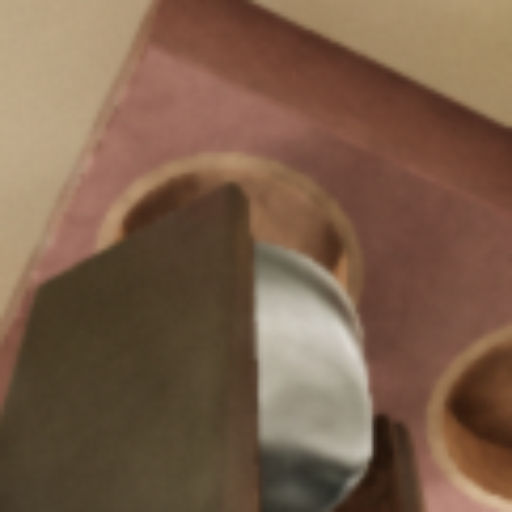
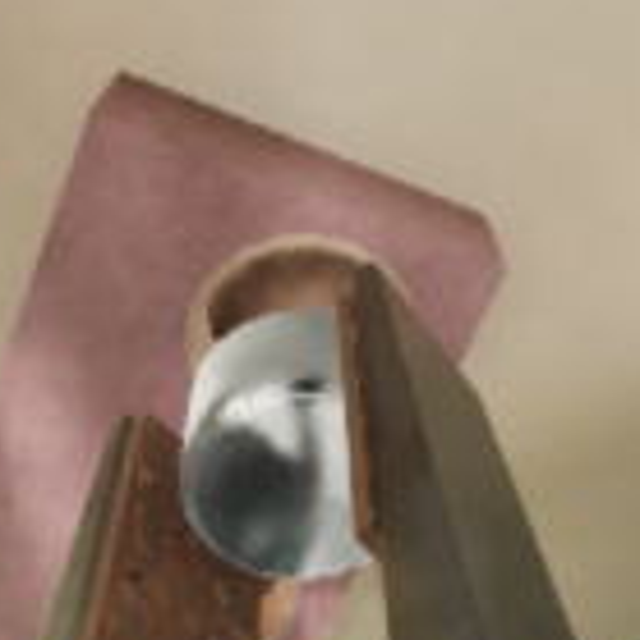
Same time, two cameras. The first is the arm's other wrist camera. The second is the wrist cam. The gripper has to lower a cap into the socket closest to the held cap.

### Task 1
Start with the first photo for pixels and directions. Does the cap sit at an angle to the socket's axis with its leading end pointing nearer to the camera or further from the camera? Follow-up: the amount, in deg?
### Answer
further, 1°
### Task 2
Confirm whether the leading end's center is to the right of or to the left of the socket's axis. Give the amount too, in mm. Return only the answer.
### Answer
right, 2.2 mm
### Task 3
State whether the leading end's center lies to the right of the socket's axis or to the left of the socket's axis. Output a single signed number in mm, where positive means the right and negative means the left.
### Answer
+2.2
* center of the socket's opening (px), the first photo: (227, 273)
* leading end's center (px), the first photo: (236, 346)
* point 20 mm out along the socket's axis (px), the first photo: (215, 364)
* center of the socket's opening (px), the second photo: (304, 341)
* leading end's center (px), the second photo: (302, 405)
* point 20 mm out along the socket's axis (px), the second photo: (303, 405)
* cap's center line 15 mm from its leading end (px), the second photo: (303, 469)
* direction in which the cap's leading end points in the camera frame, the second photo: [-0.12, -0.43, 0.89]
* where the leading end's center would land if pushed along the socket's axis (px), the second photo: (302, 355)
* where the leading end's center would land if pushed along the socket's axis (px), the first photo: (244, 276)
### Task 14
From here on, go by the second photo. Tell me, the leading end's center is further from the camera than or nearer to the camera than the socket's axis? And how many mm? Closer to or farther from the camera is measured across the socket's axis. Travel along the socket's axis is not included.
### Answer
further, 2.2 mm
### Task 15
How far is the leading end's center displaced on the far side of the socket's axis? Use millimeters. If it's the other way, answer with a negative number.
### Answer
+2.2
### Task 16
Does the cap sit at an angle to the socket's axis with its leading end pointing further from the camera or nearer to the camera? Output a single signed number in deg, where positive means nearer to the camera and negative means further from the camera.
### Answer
+4
